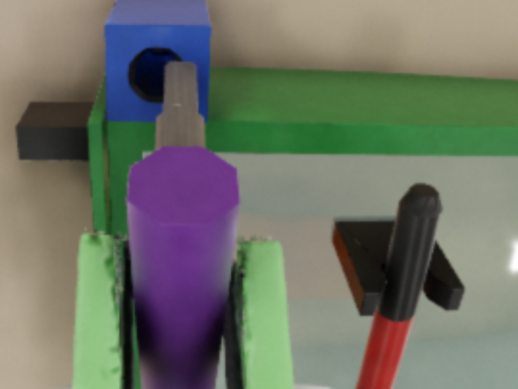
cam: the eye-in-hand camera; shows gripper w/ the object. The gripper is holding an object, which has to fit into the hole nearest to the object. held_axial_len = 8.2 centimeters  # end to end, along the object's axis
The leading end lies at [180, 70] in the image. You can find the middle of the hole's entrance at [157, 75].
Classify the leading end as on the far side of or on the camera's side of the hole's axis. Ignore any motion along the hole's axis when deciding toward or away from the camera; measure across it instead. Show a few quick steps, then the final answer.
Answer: Leading end at [180, 70], hole at [157, 75]
Gap along the axis ≈ 4.2 mm
Pushed straight in, it lands at [180, 65]
Its miss has a component of 10.9 px towards the camera
Scale that way ≈ 3.53 px/mm
Offset = 10.9 / 3.53 = 3.1 mm
Answer: camera's side
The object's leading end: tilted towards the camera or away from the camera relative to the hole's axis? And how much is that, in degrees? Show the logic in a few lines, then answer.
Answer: If it were straight, the object would be seen about 18° from end-on
It's seen about 35° from end-on
Its back end leans 35 - 18 = 17° away from the camera, so its leading end points towards the camera
Answer: 17° towards
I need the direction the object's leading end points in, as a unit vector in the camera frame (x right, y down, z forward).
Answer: [-0.03, -0.67, 0.74]
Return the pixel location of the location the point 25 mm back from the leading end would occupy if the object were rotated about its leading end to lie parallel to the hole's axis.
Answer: [181, 105]
